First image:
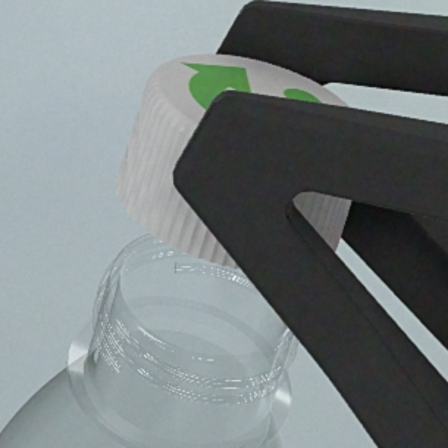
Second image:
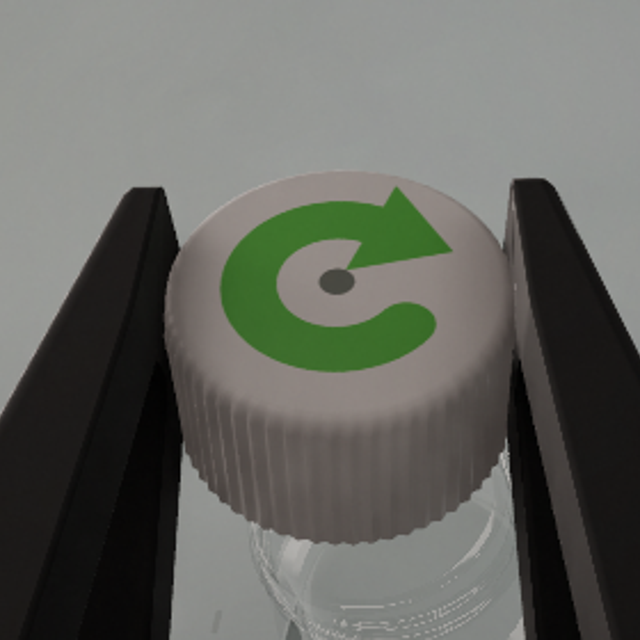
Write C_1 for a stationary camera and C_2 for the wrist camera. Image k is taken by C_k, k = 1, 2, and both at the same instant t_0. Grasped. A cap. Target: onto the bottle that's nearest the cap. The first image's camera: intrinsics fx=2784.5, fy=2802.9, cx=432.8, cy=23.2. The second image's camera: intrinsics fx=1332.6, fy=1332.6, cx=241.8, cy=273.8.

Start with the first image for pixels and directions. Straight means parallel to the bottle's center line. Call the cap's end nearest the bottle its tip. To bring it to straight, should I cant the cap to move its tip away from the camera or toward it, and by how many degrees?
Tip away from the camera, 14°
